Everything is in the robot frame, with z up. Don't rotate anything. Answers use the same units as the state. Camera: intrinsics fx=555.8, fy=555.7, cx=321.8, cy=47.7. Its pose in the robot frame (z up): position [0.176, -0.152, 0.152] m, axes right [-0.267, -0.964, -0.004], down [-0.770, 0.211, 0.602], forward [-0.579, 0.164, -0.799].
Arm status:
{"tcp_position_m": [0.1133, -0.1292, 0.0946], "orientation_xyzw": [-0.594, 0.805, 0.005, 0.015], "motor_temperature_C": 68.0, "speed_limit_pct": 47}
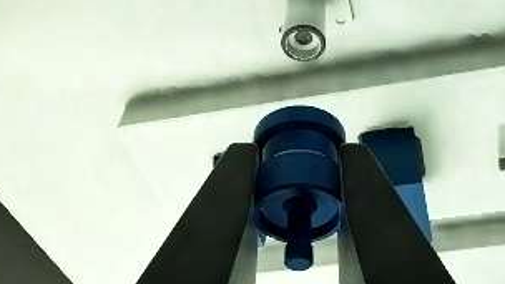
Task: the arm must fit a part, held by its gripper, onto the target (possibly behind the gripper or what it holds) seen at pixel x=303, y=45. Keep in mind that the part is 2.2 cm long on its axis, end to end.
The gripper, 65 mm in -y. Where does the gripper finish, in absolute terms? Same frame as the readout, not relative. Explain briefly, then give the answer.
Now at [0.1133, -0.1292, 0.0946]
Move by [0.0000, -0.0650, 0.0000]
x: 0.1133 + 0.0000 = 0.1133
y: -0.1292 - 0.0650 = -0.1942
z: 0.0946 + 0.0000 = 0.0946
Answer: [0.1133, -0.1942, 0.0946]
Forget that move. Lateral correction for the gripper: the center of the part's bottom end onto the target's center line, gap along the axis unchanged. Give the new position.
[0.1165, -0.1301, 0.0946]
